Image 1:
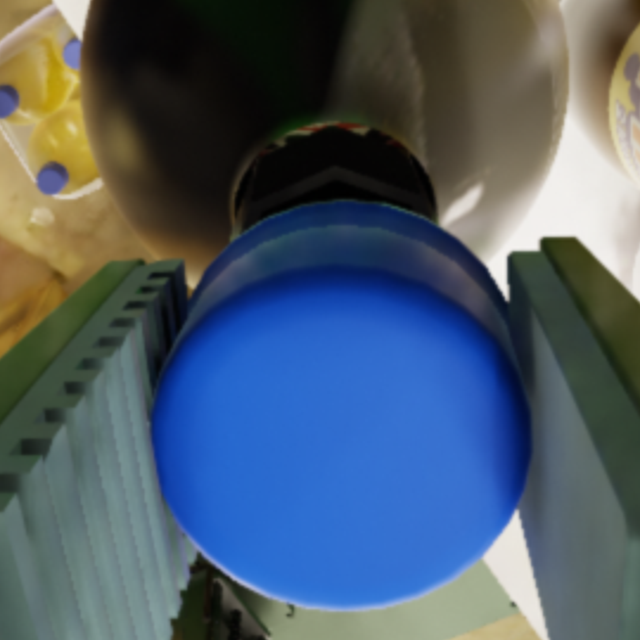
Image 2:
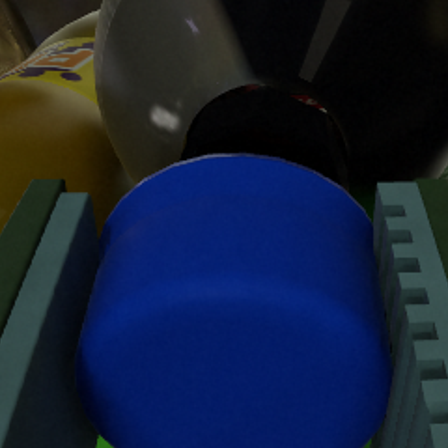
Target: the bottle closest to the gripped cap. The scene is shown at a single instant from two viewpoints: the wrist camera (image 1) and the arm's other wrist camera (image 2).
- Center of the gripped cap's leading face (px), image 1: [347, 368]
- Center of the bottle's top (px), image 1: [339, 276]
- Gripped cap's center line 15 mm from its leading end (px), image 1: [340, 441]
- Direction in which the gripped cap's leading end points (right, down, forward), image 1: [-0.02, -0.33, 0.94]
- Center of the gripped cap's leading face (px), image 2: [239, 278]
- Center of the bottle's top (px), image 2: [255, 206]
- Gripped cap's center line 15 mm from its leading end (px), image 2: [233, 381]
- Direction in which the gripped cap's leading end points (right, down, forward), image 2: [0.03, -0.52, 0.85]
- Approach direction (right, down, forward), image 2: [0.10, -0.36, 0.93]
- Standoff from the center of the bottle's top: 19.1 mm
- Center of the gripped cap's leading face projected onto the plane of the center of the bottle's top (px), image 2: [254, 205]
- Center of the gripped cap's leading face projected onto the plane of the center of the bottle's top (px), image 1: [339, 276]
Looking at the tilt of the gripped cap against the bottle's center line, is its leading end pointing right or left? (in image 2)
Left
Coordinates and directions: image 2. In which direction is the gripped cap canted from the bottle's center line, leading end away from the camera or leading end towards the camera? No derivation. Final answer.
Towards
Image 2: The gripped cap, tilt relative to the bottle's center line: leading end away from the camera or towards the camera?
Towards
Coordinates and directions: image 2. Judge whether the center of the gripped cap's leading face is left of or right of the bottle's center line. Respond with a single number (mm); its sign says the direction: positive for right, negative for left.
-0.1
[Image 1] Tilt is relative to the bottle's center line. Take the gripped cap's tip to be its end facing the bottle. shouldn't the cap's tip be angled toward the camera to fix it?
yes
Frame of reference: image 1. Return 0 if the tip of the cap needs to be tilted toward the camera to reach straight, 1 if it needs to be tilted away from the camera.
0
